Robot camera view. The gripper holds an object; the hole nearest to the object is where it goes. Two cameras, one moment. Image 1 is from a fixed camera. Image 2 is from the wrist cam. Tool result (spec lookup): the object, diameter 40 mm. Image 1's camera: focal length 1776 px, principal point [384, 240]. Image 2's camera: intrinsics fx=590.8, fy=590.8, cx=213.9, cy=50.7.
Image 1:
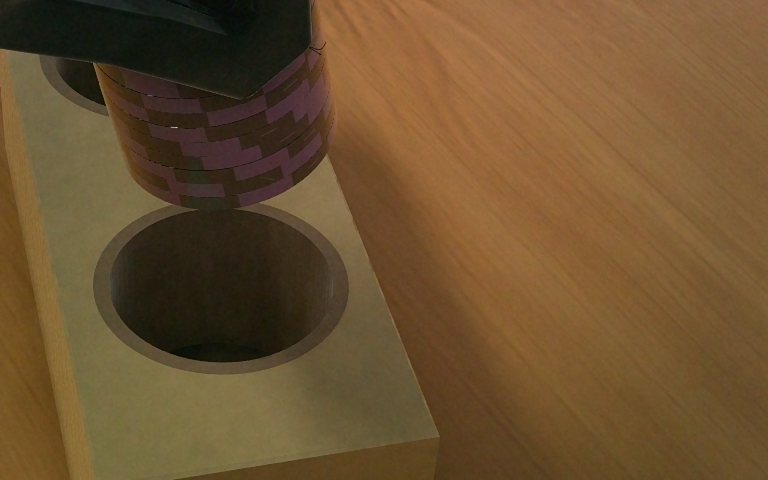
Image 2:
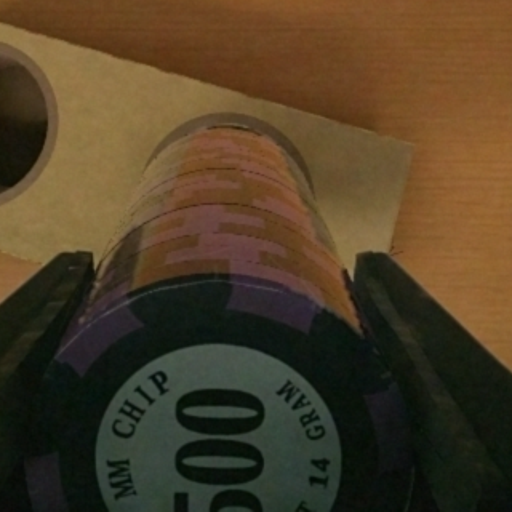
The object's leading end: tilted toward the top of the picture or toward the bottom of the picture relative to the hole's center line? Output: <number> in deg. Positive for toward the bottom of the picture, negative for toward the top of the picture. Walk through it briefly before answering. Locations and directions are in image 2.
Leading end at [223, 218]
50 mm back along its center line: [220, 353]
If it were straight, that would be at [216, 270]
The difference has a component of 85.7 px toward the bottom of the picture
At about 7.84 px/mm, that's 85.7 / 7.84 = 10.9 mm
Its back end leans asin(10.9 / 50) = 13° that way, so its leading end points toward the top of the picture
Answer: -13
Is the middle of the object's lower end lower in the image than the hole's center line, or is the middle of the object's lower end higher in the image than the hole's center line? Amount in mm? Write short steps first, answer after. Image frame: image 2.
Leading end at [223, 218], hole at [225, 201]
Gap along the axis ≈ 38.2 mm
Pushed straight in, it lands at [225, 199]
Its miss has a component of 2.1 px toward the top of the picture
Scale that way ≈ 3.63 px/mm
Offset = 2.1 / 3.63 = 0.6 mm
Answer: higher, 0.6 mm
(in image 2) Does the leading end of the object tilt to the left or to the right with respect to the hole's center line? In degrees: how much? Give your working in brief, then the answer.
Leading end at [223, 218]
50 mm back along its center line: [220, 353]
If it were straight, that would be at [216, 270]
The difference has a component of 4.0 px to the right
At about 7.46 px/mm, that's 4.0 / 7.46 = 0.5 mm
Its back end leans asin(0.5 / 50) = 1° that way, so its leading end points to the left
Answer: left, 1°
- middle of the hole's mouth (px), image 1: [221, 281]
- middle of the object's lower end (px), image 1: [228, 128]
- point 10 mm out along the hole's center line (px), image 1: [222, 244]
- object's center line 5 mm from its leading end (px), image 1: [224, 109]
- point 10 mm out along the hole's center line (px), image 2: [225, 205]
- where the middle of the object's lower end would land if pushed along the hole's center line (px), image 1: [224, 280]
